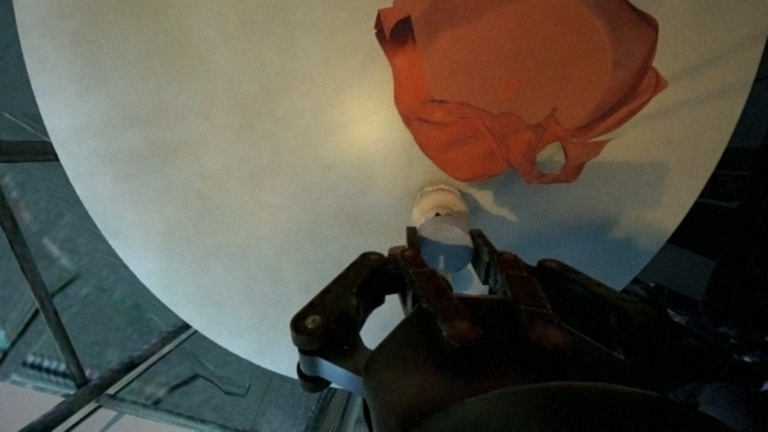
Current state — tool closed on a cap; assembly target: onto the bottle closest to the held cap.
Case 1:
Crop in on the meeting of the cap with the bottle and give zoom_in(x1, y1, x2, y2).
zoom_in(380, 190, 480, 290)
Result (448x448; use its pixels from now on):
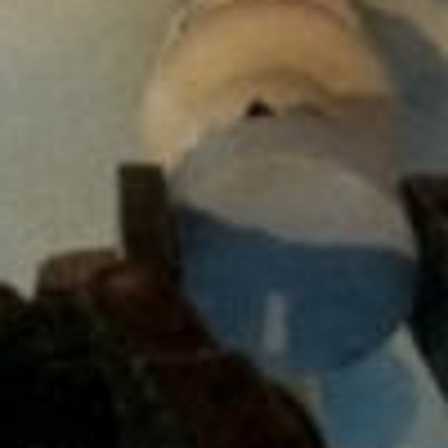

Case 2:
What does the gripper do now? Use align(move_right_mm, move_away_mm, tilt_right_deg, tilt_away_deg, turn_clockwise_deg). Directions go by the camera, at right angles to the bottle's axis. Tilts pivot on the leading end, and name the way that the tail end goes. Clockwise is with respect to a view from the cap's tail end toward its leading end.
align(-0.1, 2.4, -1, -8, 0)
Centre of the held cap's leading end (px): (277, 223)
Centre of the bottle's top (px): (272, 170)
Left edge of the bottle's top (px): (191, 176)
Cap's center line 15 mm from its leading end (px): (284, 273)
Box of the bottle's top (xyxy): [191, 93, 355, 244]
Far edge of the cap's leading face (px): (286, 323)
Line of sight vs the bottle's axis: 19°

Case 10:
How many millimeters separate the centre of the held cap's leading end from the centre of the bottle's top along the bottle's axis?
Unclear at this size: about 26 to 48 mm. A closer look would settle it.
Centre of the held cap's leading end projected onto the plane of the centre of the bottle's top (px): (271, 159)
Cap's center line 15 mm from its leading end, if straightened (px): (281, 260)
